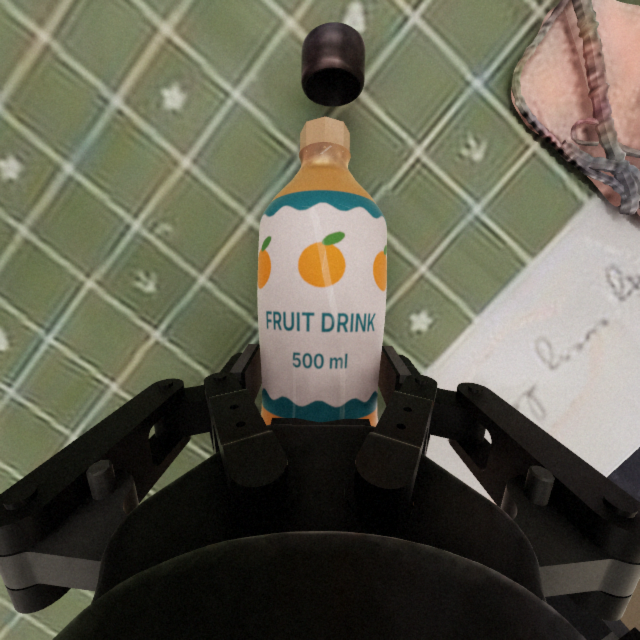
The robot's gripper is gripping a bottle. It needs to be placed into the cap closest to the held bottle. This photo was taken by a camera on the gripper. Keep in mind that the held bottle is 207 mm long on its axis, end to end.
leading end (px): [325, 133]
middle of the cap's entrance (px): [332, 89]
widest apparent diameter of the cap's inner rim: 55 px
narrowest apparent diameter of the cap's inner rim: 37 px
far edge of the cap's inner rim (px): [332, 106]
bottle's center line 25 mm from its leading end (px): [323, 184]
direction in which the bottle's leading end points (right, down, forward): [0.02, -1.00, -0.04]
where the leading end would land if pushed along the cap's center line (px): [325, 95]
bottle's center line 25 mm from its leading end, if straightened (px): [323, 185]

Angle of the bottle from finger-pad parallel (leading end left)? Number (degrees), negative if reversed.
0

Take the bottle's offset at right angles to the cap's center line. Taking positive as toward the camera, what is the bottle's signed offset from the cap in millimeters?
-4.7 mm

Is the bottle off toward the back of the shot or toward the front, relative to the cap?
Toward the back

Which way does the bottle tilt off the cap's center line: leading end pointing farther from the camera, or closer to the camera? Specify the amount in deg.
5° farther

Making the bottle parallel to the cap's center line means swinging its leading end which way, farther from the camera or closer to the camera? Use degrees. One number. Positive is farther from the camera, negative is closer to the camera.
-5
